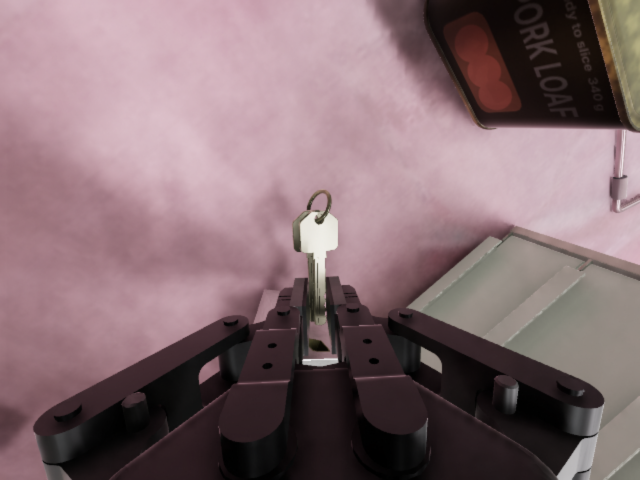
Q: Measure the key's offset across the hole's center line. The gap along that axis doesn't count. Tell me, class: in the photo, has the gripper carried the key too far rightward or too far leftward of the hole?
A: It has carried it too far leftward.

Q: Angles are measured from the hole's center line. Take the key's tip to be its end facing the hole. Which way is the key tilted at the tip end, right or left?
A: Right

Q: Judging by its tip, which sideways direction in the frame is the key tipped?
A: Right

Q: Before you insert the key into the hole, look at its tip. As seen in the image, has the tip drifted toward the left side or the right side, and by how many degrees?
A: The right side, 19.7 degrees

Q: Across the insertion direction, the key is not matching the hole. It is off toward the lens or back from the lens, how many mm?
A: Back from the lens, 13.0 mm.
